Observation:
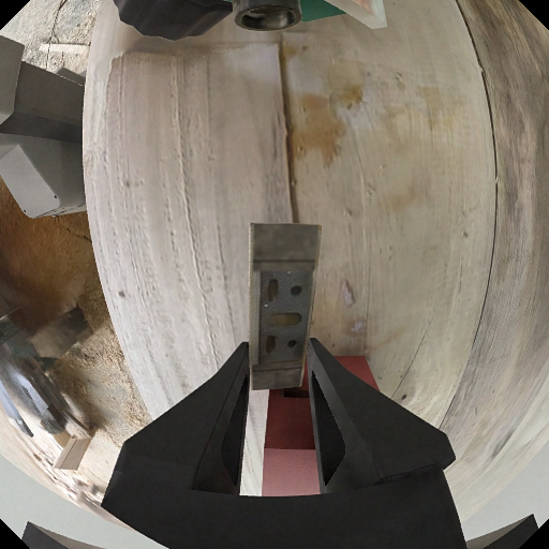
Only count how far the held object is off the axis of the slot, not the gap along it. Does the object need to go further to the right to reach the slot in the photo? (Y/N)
Y
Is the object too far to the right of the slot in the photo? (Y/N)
N
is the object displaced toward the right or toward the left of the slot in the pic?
toward the left
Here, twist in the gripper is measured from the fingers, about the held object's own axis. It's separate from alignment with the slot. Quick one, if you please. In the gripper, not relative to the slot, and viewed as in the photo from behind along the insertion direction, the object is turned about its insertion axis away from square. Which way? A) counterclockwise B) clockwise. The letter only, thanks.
A
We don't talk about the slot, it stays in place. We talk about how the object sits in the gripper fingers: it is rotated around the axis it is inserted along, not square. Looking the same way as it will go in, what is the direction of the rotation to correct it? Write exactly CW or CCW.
CW
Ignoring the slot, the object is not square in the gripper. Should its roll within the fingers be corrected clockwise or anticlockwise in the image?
Clockwise
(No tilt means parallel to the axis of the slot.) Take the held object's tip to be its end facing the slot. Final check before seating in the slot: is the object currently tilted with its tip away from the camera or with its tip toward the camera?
It is tilted with its tip 4° away from the camera.
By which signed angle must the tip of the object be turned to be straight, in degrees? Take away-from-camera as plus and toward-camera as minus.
-4°
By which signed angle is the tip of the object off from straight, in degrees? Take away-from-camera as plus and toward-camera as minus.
+4°
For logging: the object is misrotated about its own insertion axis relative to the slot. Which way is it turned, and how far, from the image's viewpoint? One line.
counterclockwise 12 degrees
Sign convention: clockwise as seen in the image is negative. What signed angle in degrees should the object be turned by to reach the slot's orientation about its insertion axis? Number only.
-12
